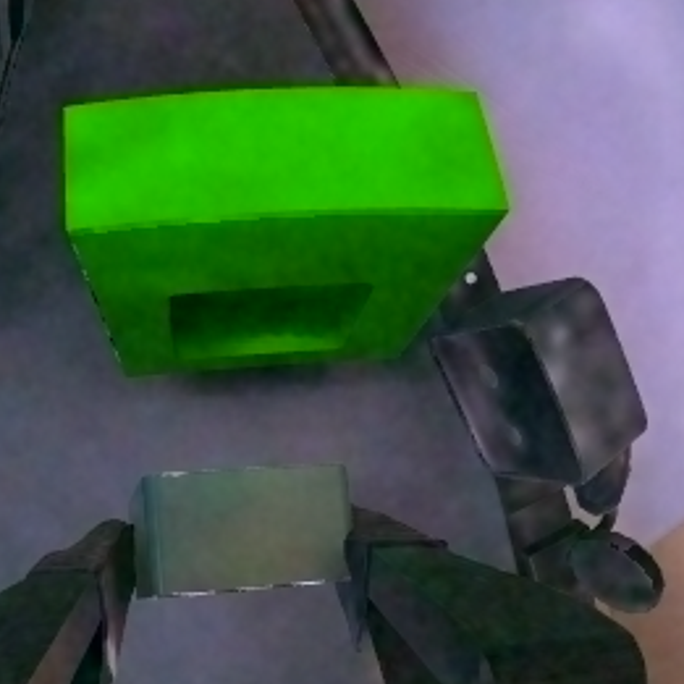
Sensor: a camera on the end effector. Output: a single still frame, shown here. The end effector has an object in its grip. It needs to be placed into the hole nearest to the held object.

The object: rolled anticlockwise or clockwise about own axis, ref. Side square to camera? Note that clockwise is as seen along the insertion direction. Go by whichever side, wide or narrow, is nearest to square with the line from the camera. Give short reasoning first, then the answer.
Across its leading end, its midline runs from (133, 490) to (317, 478)
Square to the camera, that would run from (134, 493) to (321, 474)
So it's rolled about 13° clockwise
Answer: clockwise

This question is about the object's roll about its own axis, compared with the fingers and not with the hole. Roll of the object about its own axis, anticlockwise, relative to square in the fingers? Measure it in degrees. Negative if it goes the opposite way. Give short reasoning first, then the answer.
Across its leading end, its midline runs from (133, 490) to (317, 478)
Square in the fingers, that would run from (133, 492) to (321, 475)
So it's rolled about 10° clockwise
Answer: -10

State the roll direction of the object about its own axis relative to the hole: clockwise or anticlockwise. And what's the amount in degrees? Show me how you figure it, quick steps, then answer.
Across its leading end, its midline runs from (133, 490) to (317, 478)
Matched to the hole, that would run from (133, 492) to (321, 475)
So it's rolled about 11° clockwise
Answer: clockwise, 11°

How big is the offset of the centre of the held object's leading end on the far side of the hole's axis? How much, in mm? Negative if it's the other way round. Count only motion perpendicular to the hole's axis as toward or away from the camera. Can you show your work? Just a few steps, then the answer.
Leading end at (227, 483), hole at (264, 324)
Gap along the axis ≈ 31.4 mm
Pushed straight in, it lands at (214, 333)
Its miss has a component of 4.1 px further from the camera
Scale that way ≈ 1.68 px/mm
Offset = 4.1 / 1.68 = 2.4 mm
Answer: +2.4
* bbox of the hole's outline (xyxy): [164, 282, 376, 360]
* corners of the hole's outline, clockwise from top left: (164, 295), (376, 282), (342, 348), (174, 360)
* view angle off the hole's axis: 70°
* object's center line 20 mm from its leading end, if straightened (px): (236, 585)
